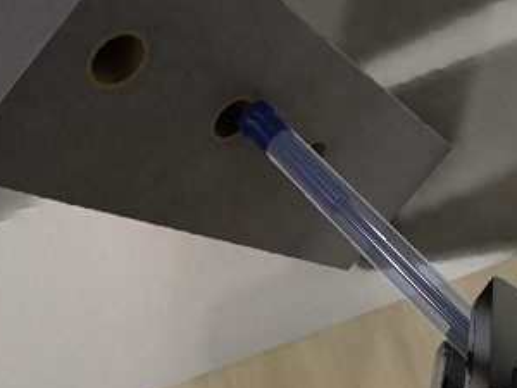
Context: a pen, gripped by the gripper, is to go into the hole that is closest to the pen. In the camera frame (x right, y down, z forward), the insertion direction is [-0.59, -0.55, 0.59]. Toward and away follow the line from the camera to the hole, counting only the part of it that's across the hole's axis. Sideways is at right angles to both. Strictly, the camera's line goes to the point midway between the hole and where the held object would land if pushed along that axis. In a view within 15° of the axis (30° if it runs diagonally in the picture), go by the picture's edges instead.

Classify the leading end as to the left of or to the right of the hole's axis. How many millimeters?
3.6 mm right

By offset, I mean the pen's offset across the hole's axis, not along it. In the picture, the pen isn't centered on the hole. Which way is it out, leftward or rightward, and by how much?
Rightward, 3.6 mm

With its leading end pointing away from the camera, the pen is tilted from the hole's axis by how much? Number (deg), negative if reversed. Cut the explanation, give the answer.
1

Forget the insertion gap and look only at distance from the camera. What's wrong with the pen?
Too far from the camera.

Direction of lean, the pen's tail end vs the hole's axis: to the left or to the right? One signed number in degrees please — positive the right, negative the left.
0

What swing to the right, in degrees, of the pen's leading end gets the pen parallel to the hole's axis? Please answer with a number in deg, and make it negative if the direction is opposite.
0
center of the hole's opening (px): (233, 118)
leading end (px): (253, 116)
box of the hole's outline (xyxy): [214, 99, 252, 137]
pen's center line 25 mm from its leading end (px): (325, 187)
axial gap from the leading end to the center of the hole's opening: 1.2 mm
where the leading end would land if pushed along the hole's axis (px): (250, 113)
